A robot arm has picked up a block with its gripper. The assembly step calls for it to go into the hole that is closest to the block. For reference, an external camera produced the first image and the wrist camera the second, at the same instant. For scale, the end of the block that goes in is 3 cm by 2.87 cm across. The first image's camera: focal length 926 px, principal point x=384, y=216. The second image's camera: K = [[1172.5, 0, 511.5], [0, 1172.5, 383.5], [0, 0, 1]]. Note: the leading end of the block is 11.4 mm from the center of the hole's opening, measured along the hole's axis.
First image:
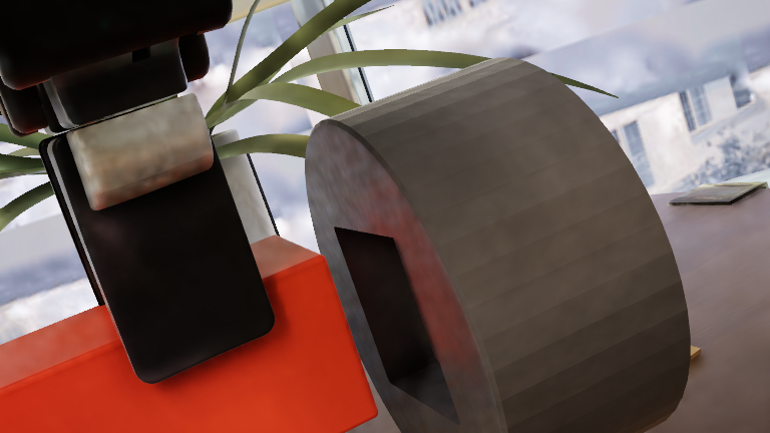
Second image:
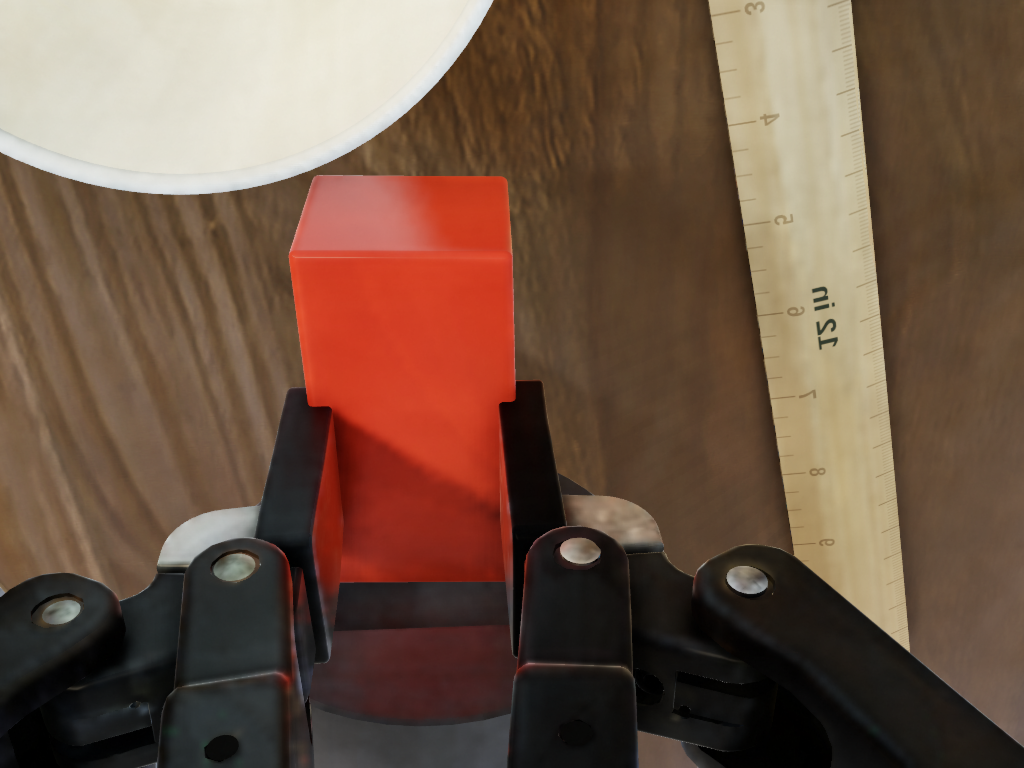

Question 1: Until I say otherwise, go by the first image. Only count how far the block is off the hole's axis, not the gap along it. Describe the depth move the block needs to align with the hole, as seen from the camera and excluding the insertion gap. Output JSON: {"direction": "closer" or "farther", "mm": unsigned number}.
{"direction": "farther", "mm": 1.6}
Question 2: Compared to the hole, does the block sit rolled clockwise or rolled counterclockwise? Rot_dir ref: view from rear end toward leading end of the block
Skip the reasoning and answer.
Clockwise
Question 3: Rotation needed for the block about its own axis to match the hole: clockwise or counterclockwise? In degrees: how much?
Counterclockwise, 3°
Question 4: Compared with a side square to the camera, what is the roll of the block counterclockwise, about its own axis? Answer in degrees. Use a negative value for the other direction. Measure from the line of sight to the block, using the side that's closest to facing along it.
-18
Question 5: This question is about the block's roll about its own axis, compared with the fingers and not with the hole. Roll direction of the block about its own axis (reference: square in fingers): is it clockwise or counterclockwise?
Clockwise
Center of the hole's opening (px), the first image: x=392, y=318
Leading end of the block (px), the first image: x=325, y=318
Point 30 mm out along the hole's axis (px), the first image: x=235, y=388
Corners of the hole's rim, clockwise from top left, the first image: x=332, y=226, x=396, y=238, x=462, y=427, x=389, y=382
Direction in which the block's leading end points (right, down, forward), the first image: [0.88, -0.36, 0.31]
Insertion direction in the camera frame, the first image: [0.88, -0.36, 0.30]
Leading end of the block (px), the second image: x=428, y=527
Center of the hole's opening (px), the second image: x=429, y=561
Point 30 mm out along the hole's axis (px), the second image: x=428, y=417
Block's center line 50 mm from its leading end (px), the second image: x=421, y=253
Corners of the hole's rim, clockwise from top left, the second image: x=334, y=507, x=519, y=502, x=537, y=623, x=325, y=631
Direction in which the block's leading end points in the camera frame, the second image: [-0.02, 0.86, 0.52]
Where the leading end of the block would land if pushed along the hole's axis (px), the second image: x=428, y=580
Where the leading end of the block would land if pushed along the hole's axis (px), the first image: x=383, y=293
